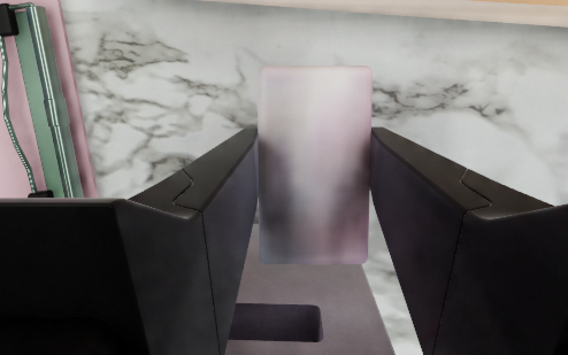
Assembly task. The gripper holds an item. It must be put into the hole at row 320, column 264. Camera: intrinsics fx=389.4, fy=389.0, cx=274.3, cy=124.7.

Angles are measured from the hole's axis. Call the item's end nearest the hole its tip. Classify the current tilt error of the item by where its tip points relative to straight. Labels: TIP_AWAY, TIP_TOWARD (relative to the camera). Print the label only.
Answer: TIP_TOWARD

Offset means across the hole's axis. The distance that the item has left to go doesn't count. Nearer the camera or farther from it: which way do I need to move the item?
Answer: Nearer the camera.

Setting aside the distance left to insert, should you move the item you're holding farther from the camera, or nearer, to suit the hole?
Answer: Nearer

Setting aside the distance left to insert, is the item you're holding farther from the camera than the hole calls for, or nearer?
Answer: Farther

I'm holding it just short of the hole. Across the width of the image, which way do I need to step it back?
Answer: To the left.

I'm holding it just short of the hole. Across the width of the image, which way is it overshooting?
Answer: To the right.

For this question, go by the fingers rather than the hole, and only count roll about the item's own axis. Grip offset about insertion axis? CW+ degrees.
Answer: -3°

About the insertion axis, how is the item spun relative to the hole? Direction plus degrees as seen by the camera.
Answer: CCW 2°
